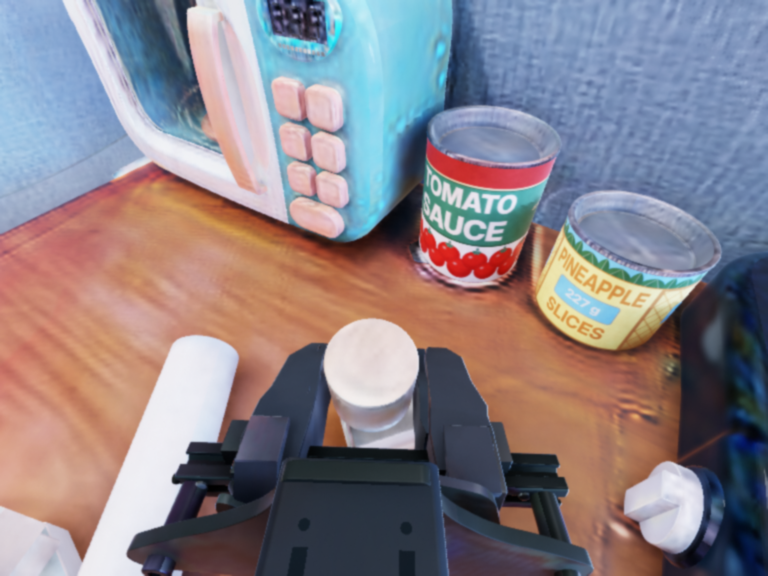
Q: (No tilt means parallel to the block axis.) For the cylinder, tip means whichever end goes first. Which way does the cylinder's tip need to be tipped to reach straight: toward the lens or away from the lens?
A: Toward the lens, by 9°.
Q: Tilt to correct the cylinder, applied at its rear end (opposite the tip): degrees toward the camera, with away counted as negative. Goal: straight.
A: -9°
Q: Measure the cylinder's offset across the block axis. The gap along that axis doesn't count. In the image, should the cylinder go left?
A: No
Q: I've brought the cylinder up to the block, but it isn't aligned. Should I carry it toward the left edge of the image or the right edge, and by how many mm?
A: The right edge, 4.4 mm
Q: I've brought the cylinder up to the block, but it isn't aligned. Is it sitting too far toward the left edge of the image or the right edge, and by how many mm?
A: The left edge, 4.4 mm
